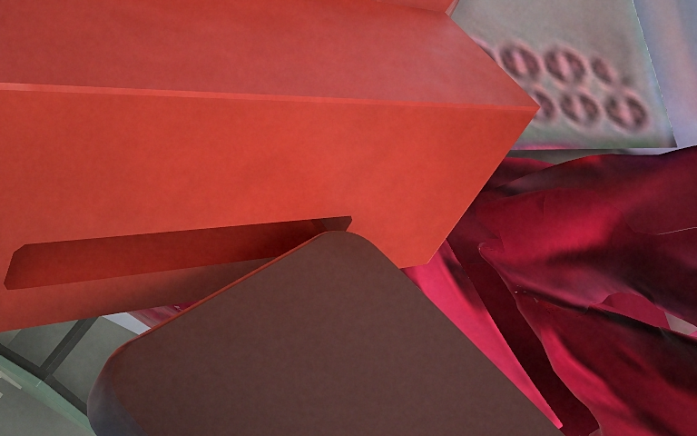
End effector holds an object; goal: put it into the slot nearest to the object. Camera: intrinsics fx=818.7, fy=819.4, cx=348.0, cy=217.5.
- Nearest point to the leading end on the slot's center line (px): [233, 296]
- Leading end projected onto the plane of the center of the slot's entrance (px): [198, 241]
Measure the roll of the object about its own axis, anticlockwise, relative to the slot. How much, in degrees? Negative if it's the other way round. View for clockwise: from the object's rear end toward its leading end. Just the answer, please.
1
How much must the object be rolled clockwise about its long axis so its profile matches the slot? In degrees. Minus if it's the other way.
1
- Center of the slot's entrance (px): [203, 248]
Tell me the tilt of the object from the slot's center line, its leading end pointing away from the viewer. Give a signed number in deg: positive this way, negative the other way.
-14
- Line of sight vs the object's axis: 75°
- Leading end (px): [228, 290]
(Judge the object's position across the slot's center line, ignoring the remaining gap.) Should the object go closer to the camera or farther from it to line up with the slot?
Farther
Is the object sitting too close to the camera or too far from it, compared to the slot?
Too close
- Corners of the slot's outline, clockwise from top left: [15, 245], [356, 214], [334, 249], [0, 291]
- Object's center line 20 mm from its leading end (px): [298, 363]
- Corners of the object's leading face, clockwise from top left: [103, 347], [335, 221], [316, 250], [85, 381]
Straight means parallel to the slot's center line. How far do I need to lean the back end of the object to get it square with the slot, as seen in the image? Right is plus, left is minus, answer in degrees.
-11°
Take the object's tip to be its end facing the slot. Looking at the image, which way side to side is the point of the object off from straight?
Left
